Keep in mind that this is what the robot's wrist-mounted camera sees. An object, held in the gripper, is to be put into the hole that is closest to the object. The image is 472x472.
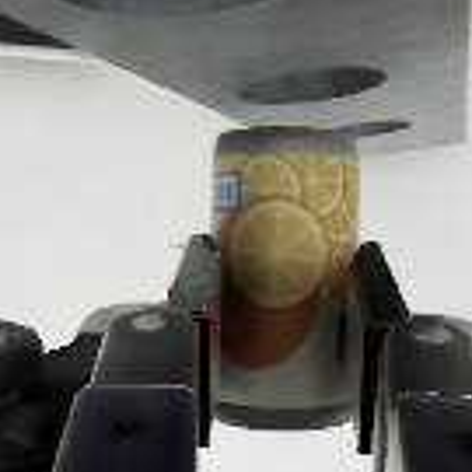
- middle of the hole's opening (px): x=311, y=87
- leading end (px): x=286, y=137
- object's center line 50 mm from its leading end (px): x=280, y=409
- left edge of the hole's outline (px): x=236, y=97
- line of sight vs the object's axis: 81°
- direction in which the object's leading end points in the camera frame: [0.02, -1.00, 0.05]
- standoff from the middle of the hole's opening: 9.5 mm
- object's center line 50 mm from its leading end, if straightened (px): x=317, y=407
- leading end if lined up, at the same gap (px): x=317, y=136
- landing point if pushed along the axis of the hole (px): x=280, y=87
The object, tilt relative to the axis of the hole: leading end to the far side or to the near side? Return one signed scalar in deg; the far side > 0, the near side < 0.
+1
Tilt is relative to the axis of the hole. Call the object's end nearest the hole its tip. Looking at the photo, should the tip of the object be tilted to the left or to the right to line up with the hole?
To the left.
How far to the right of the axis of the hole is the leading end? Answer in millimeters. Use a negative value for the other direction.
-5.9
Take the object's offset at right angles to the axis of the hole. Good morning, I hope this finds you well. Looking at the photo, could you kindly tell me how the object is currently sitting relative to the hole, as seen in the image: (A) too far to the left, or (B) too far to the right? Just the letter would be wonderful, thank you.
A
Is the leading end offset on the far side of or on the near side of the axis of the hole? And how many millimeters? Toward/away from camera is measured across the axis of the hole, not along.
Can't tell exactly from this view: somewhere between 15.0 mm to the near side and 1.0 mm to the near side. I'd look again from closer, or from another side.
